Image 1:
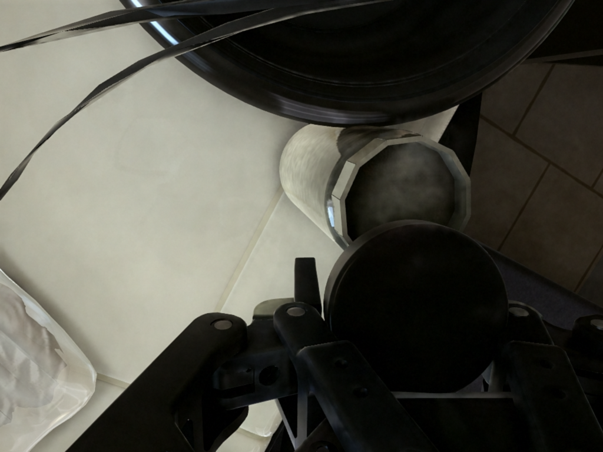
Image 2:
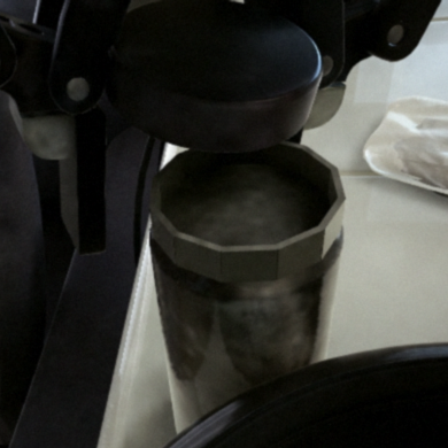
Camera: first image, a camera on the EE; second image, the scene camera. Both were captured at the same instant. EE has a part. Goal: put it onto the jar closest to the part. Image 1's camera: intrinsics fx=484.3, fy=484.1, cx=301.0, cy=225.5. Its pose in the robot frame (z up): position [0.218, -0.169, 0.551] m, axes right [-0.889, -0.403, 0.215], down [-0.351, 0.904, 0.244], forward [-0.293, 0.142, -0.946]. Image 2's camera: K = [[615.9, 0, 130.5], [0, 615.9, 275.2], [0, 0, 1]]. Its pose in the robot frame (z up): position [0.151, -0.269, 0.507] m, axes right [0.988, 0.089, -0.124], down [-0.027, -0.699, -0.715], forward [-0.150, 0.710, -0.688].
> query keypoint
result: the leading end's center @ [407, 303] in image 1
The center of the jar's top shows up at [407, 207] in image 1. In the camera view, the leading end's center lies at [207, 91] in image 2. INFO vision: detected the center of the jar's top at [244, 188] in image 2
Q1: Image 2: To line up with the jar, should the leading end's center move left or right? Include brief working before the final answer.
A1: Leading end at [207, 91], jar at [244, 188]
Gap along the axis ≈ 9.6 mm
Pushed straight on, it lands at [208, 129]
Its miss has a component of 33.9 px left
Scale that way ≈ 4.73 px/mm
Offset = 33.9 / 4.73 = 7.2 mm
So: Right
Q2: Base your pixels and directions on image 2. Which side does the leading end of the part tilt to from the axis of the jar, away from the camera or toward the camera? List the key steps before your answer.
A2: Leading end at [207, 91]
10 mm back along its center line: [214, 47]
If it were straight, that would be at [205, 46]
The difference has a component of 1.1 px toward the camera
At about 2.12 px/mm, that's 1.1 / 2.12 = 0.5 mm
Its rear end leans asin(0.5 / 10) = 3° that way, so its leading end points away from the camera
So: Away
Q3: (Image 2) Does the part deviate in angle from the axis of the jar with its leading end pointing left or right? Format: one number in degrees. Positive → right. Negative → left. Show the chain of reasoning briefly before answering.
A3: Leading end at [207, 91]
10 mm back along its center line: [214, 47]
If it were straight, that would be at [205, 46]
The difference has a component of 9.6 px right
At about 4.91 px/mm, that's 9.6 / 4.91 = 2.0 mm
Its rear end leans asin(2.0 / 10) = 12° that way, so its leading end points left
So: -12
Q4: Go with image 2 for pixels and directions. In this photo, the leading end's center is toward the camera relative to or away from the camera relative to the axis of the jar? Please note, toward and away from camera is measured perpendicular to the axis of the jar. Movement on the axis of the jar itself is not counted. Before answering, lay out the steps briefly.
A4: Image 2: leading end at [207, 91], jar at [244, 188]
Image 1: leading end at [407, 303], jar at [407, 207]
Let g be the gap along the axis, d the offset away from image 2's camera, and s the offset to the right in image 2
s ≈ -7.2 mm
In image 2 it looks 21.1 mm out along the axis: 0.8 g + 0.59 d + 0.02 s = 21.1
In image 1 it looks 22.5 mm across the axis (down is positive): 1.0 d + 0.03 s = 22.5
Solving: g = 9.8 mm, d = 22.7 mm
So: Away
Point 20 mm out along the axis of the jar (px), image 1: [444, 225]
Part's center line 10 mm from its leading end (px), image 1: [418, 315]
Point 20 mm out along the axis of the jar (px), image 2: [244, 96]
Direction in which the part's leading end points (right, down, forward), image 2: [-0.07, 0.67, 0.74]
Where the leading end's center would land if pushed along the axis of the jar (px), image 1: [393, 290]
